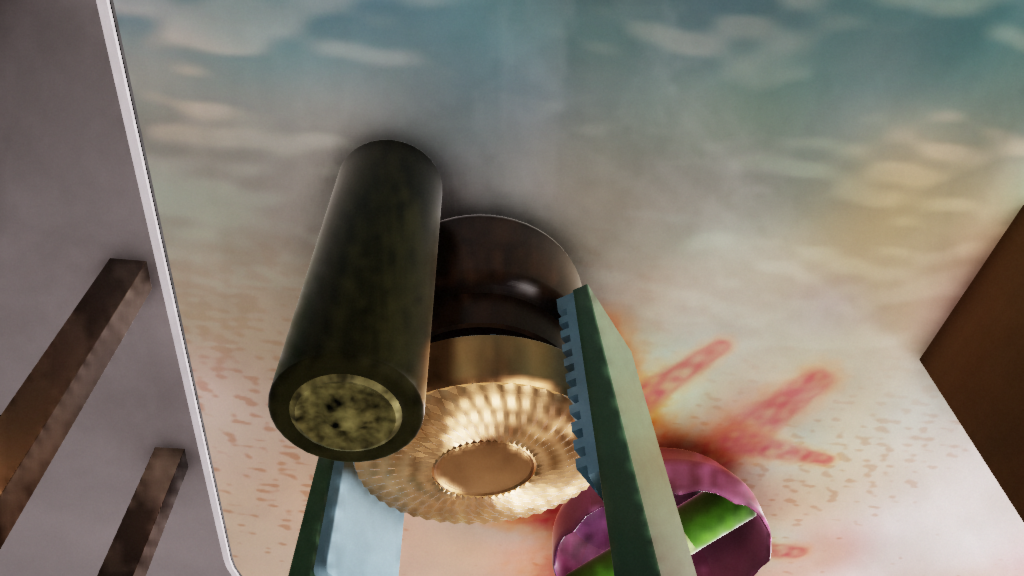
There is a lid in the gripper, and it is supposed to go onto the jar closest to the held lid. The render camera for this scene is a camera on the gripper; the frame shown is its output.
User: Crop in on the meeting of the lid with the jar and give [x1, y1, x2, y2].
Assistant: [300, 226, 650, 576]
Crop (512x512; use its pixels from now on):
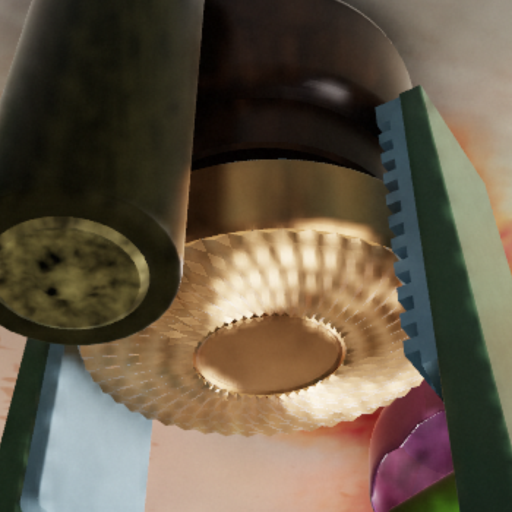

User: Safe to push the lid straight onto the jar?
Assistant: Not yet. Tilt the lid's tail end 3° left and 8° towards the camera, pivoting on its leading end. Then push it straight on.
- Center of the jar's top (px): (264, 255)
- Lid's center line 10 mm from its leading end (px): (268, 334)
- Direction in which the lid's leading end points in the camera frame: [-0.08, -0.70, 0.71]
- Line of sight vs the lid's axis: 55°
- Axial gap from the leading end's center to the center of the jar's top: 4.7 mm
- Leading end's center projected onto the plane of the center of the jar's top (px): (264, 254)
